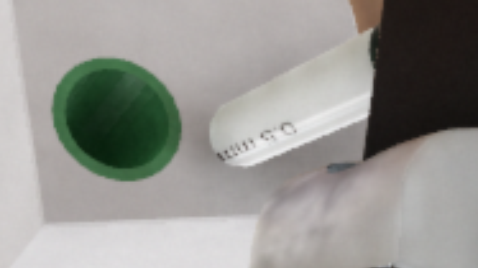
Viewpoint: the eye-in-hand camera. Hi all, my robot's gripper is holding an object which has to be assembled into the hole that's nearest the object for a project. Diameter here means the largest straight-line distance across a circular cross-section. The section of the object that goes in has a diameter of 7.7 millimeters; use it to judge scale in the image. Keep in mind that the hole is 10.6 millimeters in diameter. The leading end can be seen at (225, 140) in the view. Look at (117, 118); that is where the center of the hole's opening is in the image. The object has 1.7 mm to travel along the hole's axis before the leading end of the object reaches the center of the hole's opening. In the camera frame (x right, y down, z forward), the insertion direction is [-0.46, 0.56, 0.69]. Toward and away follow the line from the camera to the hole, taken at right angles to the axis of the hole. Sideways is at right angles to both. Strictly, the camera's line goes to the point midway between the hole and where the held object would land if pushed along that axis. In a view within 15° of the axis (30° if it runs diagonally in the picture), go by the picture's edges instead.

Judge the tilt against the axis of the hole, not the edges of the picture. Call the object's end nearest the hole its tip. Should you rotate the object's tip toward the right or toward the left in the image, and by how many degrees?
Toward the right, 17°
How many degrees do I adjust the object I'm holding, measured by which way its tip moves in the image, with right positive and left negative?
17°
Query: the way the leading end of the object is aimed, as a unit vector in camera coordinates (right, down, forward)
[-0.71, 0.41, 0.57]
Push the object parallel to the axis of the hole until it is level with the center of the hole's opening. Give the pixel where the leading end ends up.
(219, 148)
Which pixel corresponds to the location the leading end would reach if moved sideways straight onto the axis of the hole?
(123, 110)
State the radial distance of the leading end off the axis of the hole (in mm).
11 mm
